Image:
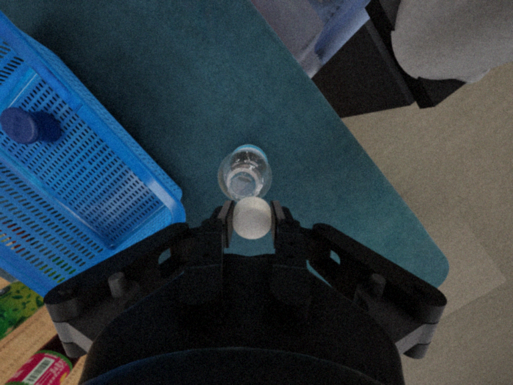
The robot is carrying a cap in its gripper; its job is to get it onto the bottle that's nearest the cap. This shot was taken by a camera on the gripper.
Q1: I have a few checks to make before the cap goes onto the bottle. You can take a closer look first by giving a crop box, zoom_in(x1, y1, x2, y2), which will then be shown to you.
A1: zoom_in(190, 130, 300, 240)
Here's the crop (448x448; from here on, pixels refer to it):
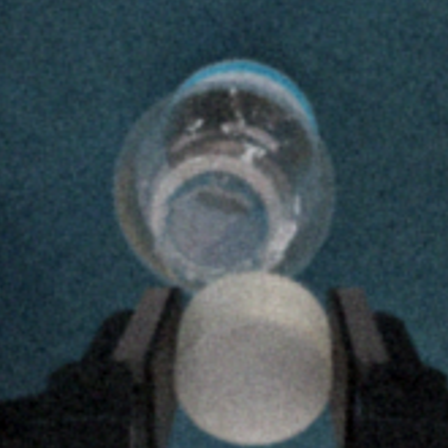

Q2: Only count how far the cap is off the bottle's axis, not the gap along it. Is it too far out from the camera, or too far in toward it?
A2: Too far out from the camera, 14.4 mm.

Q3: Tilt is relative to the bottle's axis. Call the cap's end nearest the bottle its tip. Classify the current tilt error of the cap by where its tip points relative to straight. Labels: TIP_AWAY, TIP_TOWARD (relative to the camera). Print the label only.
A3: TIP_TOWARD

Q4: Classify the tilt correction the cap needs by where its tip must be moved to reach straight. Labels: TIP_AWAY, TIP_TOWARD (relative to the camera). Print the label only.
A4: TIP_AWAY

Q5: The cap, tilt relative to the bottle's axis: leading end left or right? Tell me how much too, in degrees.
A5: left, 1°

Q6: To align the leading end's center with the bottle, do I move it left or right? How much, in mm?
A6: left, 12.1 mm

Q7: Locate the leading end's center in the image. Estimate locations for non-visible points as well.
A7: (254, 337)

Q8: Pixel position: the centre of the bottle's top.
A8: (211, 241)

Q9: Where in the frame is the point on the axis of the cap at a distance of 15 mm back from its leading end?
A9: (253, 380)

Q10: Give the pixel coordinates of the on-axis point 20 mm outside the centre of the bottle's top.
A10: (203, 271)

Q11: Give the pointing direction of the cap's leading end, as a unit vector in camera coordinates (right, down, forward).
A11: [0.00, -0.42, 0.91]

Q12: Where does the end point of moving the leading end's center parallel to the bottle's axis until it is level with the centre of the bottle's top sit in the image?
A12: (256, 310)

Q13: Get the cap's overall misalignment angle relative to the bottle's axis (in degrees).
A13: 8°
